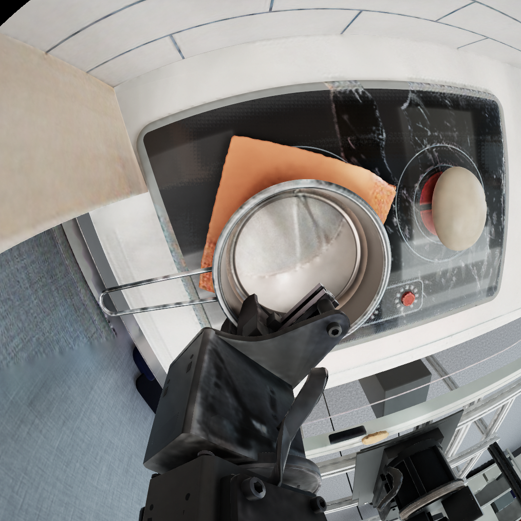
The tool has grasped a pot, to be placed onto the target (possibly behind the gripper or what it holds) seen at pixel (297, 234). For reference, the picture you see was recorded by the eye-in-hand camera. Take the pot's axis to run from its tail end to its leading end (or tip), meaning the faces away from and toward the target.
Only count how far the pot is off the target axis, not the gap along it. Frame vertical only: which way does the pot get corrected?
Toward the top
